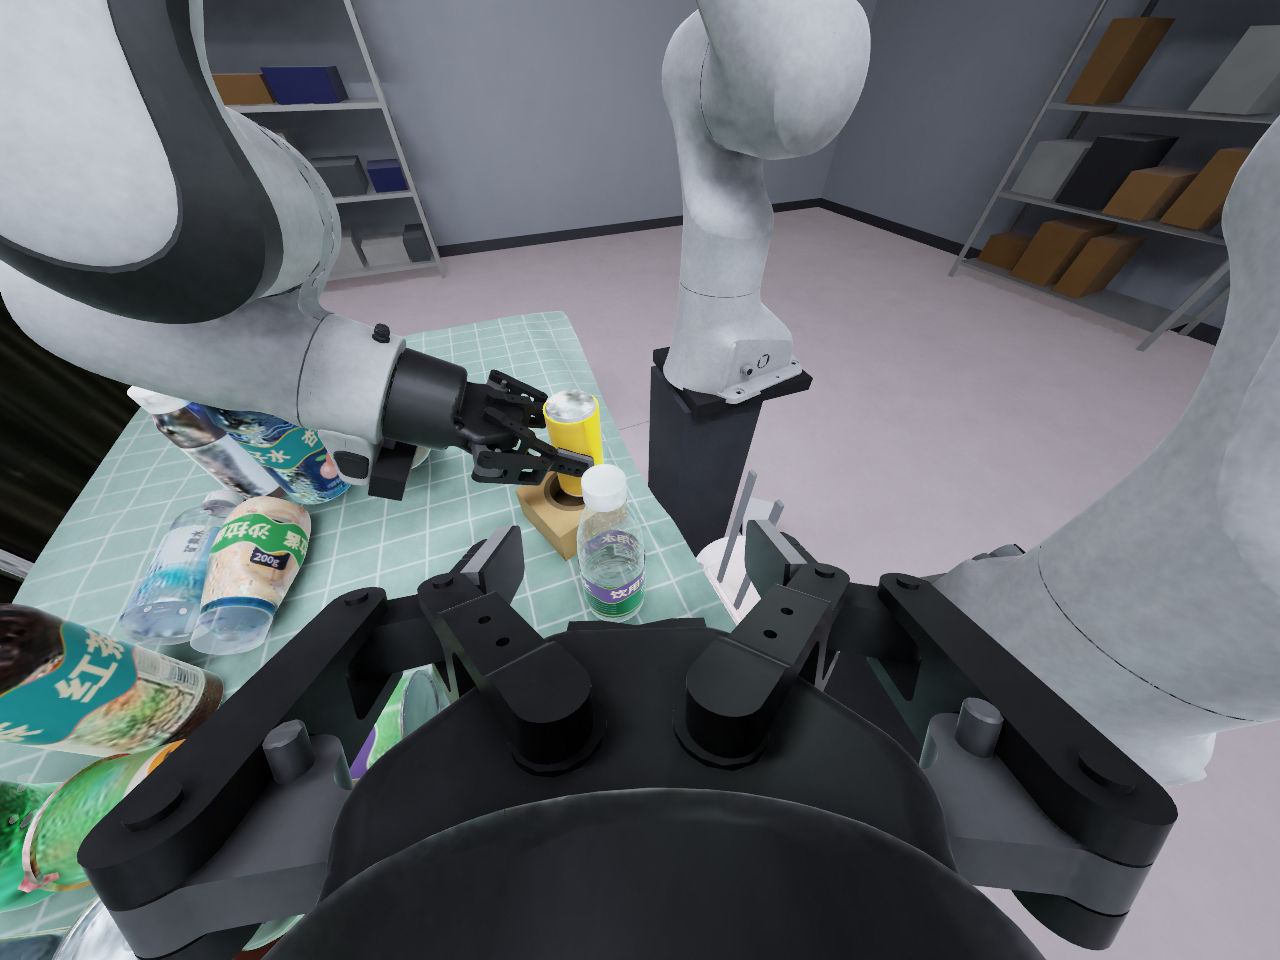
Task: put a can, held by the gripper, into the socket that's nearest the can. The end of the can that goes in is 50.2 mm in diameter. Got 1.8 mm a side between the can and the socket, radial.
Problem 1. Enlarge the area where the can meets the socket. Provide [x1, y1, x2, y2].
[490, 380, 660, 550]
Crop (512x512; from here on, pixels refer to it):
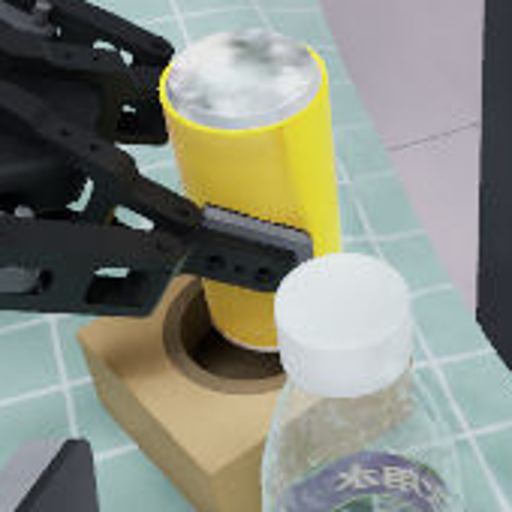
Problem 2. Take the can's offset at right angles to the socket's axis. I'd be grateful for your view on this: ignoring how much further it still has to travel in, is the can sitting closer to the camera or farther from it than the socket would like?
farther
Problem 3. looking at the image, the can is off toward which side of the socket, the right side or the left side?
the right side
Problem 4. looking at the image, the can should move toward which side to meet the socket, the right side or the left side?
the left side
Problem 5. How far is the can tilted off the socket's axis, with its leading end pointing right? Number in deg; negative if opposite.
0
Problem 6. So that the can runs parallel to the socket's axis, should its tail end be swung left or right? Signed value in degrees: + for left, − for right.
0
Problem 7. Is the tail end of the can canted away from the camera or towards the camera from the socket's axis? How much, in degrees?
0°
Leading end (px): x=278, y=300
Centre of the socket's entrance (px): x=255, y=322
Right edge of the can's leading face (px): x=346, y=288
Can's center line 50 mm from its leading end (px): x=262, y=197
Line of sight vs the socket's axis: 42°
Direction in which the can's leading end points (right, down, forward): [0.00, 0.68, 0.73]
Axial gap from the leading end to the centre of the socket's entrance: 2.9 mm
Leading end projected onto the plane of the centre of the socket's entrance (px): x=279, y=305
